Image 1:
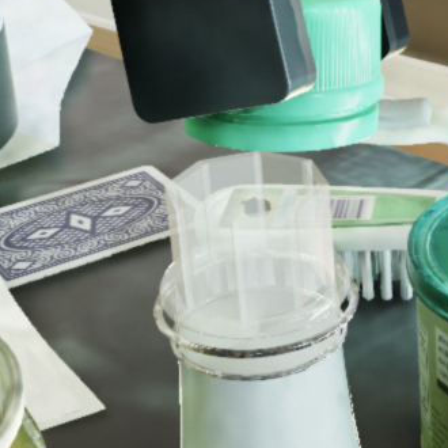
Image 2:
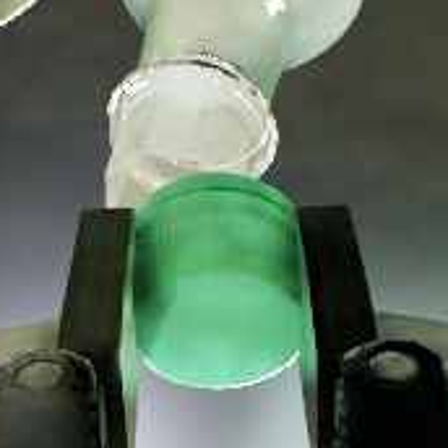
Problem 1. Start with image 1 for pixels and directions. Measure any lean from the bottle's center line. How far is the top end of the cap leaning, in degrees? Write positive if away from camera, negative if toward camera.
+9.0°

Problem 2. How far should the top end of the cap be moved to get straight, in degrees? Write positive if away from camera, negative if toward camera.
-9.0°

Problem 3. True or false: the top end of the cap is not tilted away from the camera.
False

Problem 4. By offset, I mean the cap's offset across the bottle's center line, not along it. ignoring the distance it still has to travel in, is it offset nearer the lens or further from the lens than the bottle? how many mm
further from the lens, 5.7 mm

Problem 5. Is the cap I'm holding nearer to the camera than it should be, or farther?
It's farther than it should be.

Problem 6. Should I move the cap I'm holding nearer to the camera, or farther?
I should move it nearer.

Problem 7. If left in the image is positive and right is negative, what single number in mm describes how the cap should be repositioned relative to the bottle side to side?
+5.1 mm

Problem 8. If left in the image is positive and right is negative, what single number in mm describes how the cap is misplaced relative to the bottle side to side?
-5.1 mm

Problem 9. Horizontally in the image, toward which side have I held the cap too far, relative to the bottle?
The right.

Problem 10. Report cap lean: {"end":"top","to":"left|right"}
{"end":"top","to":"right"}

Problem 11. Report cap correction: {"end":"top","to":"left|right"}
{"end":"top","to":"left"}
